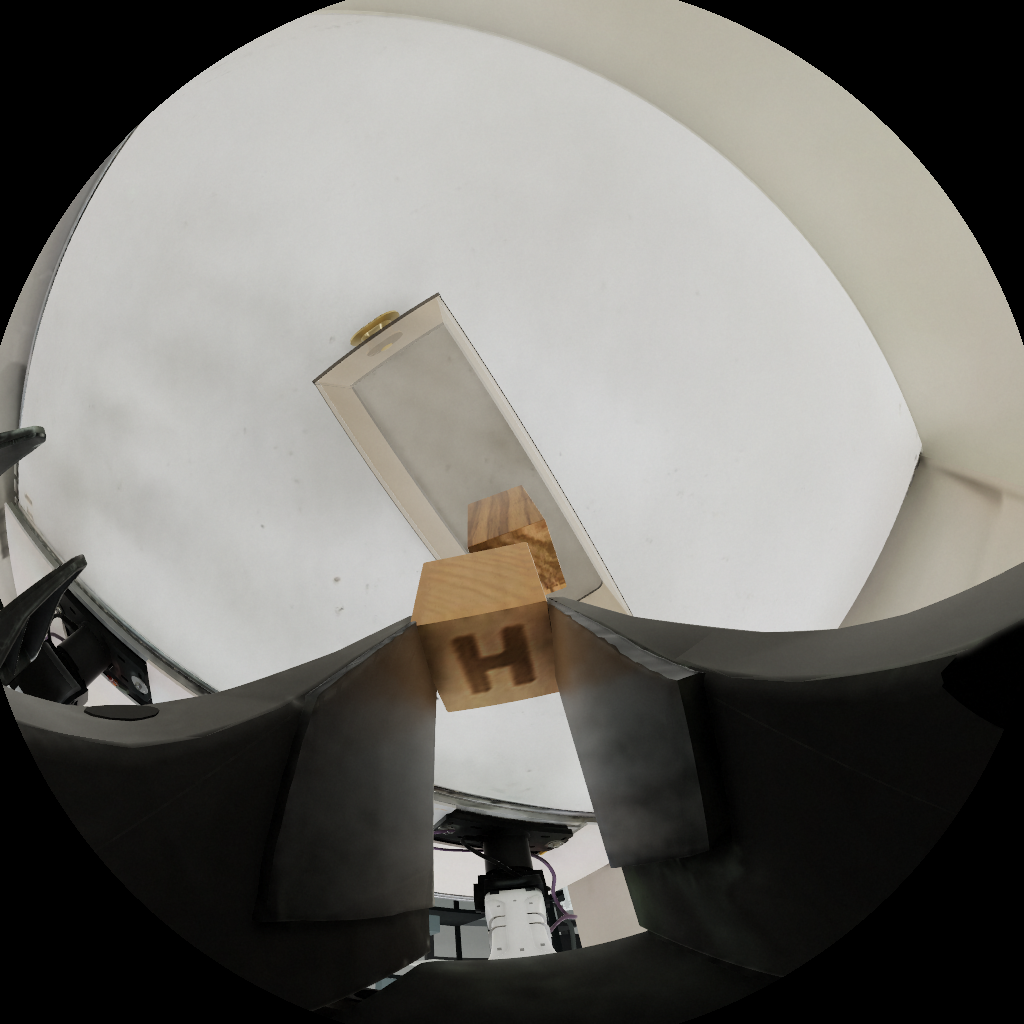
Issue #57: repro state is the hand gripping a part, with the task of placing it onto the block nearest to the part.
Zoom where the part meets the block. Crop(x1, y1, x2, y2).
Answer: crop(350, 390, 620, 660)
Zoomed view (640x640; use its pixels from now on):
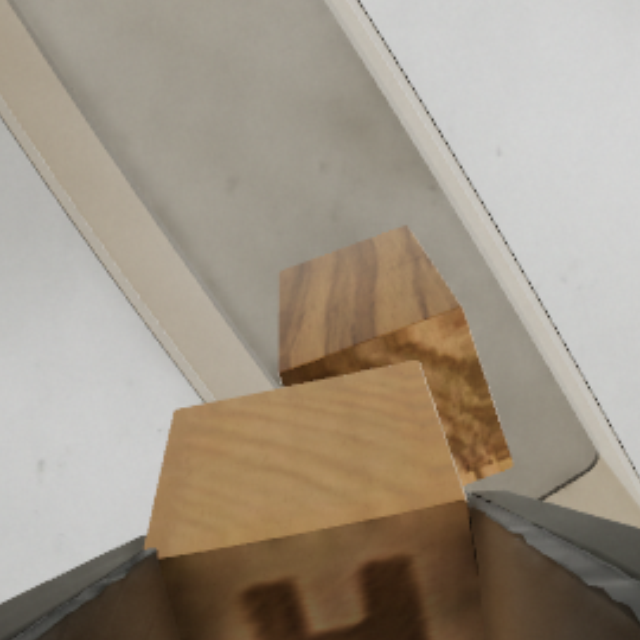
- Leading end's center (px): (321, 487)
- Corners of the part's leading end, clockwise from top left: (172, 407), (418, 357), (454, 553), (236, 596)
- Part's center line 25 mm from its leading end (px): (332, 621)
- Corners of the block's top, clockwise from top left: (276, 372), (463, 304), (516, 468), (343, 530)
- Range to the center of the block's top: 13.5 cm
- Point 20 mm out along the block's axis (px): (420, 486)
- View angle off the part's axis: 33 deg
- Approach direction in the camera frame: [-0.11, -0.28, 0.95]
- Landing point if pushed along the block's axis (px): (313, 404)

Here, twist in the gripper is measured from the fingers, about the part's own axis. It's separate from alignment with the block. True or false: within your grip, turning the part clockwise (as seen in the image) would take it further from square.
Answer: False

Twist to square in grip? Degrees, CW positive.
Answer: +6°

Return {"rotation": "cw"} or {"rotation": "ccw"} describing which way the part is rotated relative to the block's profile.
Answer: {"rotation": "cw"}

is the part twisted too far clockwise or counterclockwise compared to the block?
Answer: clockwise

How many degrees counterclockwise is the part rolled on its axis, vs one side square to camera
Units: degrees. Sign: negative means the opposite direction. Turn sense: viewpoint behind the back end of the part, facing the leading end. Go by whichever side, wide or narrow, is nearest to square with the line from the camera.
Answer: 8

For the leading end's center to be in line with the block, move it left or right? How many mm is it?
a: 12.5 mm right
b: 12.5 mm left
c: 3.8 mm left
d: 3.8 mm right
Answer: a

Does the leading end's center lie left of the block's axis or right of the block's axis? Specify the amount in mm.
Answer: Left, 12.5 mm

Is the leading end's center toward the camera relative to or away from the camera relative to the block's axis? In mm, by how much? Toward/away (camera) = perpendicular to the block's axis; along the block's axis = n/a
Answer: Toward, 6.0 mm

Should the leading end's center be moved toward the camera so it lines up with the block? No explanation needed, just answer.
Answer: No

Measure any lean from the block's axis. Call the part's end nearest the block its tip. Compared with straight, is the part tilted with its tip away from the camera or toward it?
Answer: It's tilted with its tip toward the camera.

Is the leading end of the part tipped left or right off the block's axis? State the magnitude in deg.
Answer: Right, 1 deg
